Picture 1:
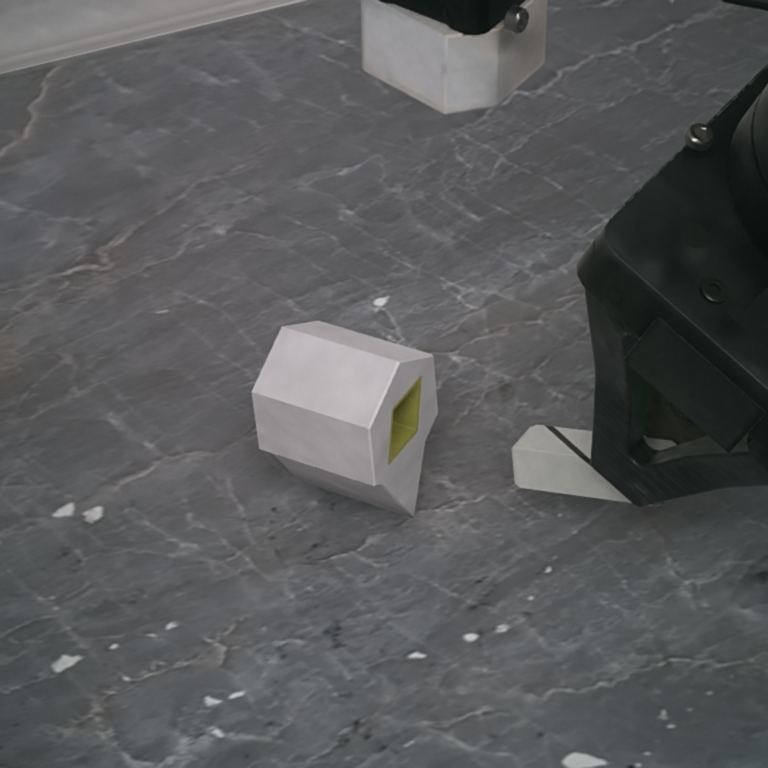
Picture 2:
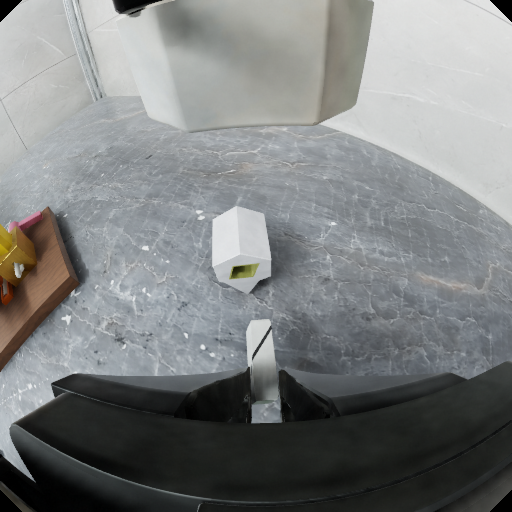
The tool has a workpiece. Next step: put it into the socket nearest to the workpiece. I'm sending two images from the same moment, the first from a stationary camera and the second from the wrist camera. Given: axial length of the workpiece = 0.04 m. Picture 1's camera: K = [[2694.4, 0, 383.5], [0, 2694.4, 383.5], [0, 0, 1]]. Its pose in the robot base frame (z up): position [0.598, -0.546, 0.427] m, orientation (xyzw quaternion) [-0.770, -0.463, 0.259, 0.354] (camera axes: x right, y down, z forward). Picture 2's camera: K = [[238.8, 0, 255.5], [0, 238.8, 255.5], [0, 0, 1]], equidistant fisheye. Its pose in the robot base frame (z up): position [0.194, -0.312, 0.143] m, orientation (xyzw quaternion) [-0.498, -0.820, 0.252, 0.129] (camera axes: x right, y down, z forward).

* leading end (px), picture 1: (521, 455)
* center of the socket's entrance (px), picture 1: (404, 420)
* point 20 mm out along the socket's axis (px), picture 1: (479, 443)
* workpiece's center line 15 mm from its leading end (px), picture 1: (576, 462)
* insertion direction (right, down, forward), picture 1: [-0.86, -0.26, 0.43]
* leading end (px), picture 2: (257, 323)
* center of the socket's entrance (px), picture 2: (243, 271)
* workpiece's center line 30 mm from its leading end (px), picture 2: (262, 381)
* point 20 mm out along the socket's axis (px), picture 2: (246, 306)
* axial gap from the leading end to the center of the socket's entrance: 28.3 mm
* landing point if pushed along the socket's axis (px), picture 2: (252, 274)
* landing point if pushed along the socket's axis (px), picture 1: (416, 422)
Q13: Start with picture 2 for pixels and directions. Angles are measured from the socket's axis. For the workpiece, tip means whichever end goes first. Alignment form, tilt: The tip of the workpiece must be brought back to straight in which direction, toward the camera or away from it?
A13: The tip must be brought back 13° toward the camera.
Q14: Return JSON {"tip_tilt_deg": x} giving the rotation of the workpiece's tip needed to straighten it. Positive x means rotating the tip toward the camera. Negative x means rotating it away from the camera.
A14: {"tip_tilt_deg": 13}
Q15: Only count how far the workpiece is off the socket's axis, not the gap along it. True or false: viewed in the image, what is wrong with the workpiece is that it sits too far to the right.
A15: True
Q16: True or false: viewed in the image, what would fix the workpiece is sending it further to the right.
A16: False
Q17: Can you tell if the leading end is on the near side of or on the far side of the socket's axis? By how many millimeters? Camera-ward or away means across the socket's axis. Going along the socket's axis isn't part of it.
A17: far side, 4.0 mm
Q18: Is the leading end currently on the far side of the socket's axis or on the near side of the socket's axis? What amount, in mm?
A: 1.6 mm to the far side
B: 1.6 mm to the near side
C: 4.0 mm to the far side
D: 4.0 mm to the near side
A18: C
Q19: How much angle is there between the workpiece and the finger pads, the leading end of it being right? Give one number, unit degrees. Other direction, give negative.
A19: -4
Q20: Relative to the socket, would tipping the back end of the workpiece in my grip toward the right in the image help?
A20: Yes
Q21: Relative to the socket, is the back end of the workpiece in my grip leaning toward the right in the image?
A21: No
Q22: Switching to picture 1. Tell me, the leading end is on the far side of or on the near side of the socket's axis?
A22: far side
